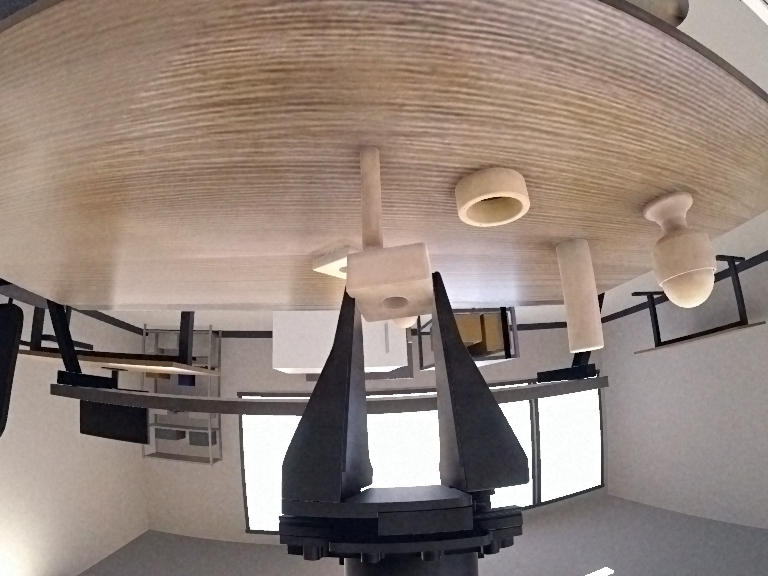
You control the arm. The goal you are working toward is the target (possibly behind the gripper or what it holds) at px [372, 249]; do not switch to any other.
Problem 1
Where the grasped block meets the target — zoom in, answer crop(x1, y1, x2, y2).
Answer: crop(310, 220, 430, 340)
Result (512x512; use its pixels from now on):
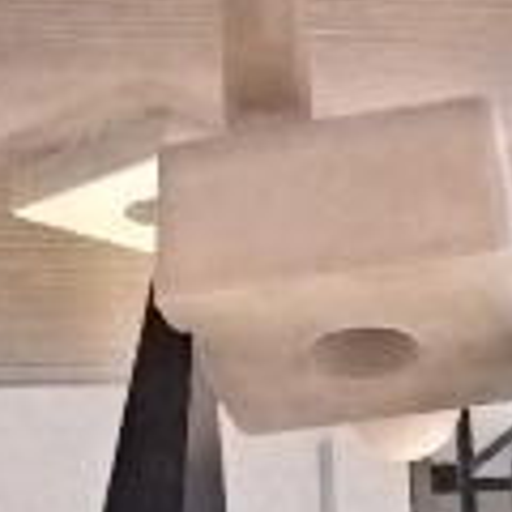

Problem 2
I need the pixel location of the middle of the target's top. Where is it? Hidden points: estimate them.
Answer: [268, 126]

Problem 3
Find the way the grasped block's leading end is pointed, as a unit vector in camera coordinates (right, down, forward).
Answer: [-0.04, -0.87, 0.50]

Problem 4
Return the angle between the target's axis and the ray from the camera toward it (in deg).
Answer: 68°

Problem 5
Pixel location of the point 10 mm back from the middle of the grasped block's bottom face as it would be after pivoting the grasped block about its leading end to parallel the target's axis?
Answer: [359, 309]

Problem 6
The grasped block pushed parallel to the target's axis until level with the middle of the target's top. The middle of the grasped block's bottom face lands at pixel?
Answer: [348, 112]

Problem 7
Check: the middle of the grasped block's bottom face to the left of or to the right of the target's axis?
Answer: Right

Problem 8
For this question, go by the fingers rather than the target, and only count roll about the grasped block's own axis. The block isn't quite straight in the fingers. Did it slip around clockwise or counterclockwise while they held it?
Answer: It slipped around counterclockwise, 9 degrees.

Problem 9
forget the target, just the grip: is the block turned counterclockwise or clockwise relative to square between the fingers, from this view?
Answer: counterclockwise

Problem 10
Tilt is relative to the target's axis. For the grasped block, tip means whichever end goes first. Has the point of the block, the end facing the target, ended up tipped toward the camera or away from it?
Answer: Away from it

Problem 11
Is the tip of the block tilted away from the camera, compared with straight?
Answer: Yes

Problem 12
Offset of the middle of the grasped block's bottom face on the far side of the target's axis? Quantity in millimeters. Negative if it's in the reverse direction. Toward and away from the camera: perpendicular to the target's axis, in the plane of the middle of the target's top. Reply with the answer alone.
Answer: -2.5

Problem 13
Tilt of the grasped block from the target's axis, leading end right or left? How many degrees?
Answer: 0°

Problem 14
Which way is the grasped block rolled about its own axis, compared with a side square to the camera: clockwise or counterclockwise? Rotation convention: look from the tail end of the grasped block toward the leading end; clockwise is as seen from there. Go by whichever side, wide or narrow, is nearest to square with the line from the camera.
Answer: Counterclockwise
